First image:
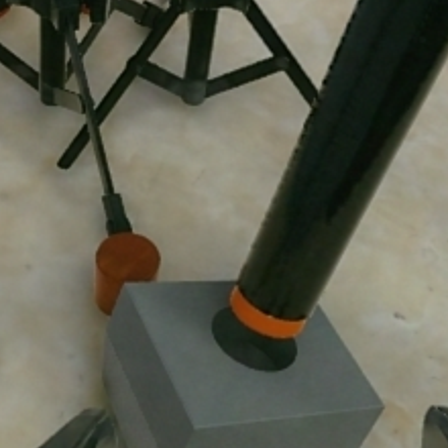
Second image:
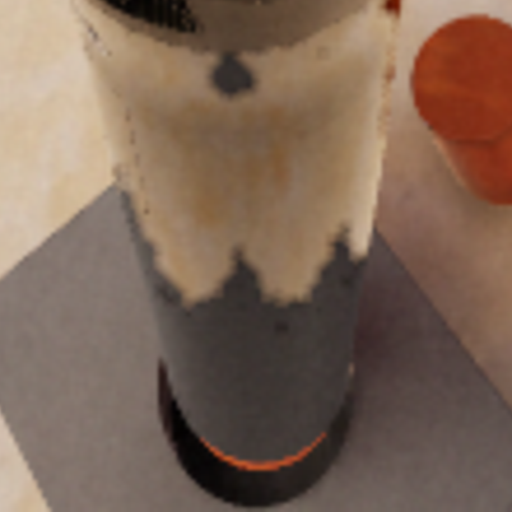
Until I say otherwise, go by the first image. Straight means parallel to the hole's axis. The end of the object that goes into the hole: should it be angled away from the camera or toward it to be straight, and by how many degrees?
Away from the camera, 4°
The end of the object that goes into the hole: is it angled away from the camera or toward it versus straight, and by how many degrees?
Toward the camera, 4°
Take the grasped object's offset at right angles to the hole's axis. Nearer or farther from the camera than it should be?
farther
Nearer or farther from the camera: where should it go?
nearer
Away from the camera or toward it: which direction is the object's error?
Away from the camera.
